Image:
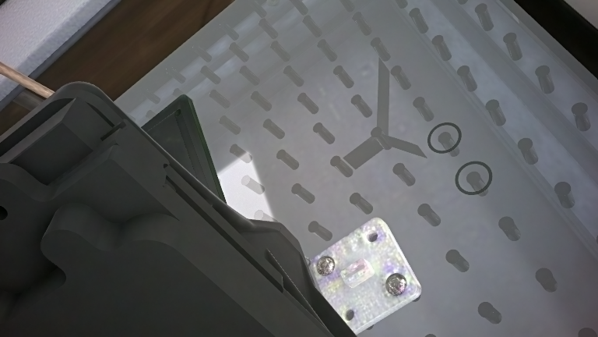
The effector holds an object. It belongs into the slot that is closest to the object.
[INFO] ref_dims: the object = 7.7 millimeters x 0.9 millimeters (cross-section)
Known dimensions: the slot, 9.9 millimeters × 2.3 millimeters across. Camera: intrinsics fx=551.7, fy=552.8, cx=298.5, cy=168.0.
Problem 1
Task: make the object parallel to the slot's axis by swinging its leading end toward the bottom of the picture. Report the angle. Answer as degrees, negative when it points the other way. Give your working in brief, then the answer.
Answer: Leading end at (307, 268)
10 mm back along its center line: (293, 260)
If it were straight, that would be at (293, 261)
The difference has a component of 0.5 px toward the top of the picture
At about 2.78 px/mm, that's 0.5 / 2.78 = 0.2 mm
Its rear end leans asin(0.2 / 10) = 1° that way, so its leading end points toward the bottom of the picture
Answer: -1
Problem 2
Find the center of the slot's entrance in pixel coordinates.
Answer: (354, 271)
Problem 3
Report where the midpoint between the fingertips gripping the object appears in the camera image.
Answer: (275, 239)
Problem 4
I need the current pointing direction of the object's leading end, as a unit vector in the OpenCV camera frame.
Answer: [0.52, 0.42, 0.74]
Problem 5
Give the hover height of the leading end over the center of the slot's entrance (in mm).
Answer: 32.2 mm
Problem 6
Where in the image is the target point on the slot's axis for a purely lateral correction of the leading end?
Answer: (317, 249)
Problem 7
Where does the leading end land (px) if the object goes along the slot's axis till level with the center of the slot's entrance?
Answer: (345, 288)
